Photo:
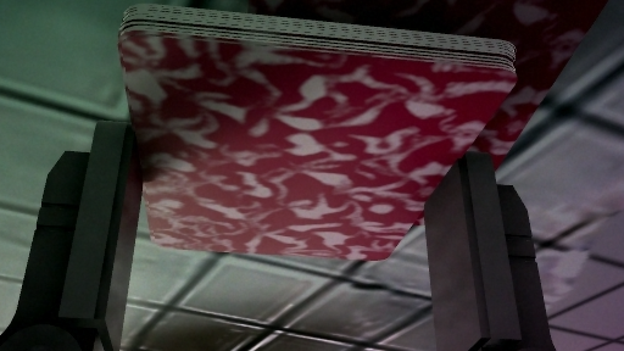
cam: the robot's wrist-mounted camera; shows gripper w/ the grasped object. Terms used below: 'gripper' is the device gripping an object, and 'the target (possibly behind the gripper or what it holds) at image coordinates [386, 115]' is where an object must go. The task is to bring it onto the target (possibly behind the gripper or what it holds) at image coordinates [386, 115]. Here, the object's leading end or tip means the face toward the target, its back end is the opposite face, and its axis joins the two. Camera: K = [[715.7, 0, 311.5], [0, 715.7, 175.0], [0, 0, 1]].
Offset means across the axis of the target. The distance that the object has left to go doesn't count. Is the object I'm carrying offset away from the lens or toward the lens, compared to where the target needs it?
It's offset away from the lens.

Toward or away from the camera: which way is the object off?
Away from the camera

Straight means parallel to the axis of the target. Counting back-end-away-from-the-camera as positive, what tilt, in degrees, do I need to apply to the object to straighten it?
-7 degrees

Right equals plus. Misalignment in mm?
-18.8 mm

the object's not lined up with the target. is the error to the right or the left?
to the left

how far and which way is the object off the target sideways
18.8 mm left
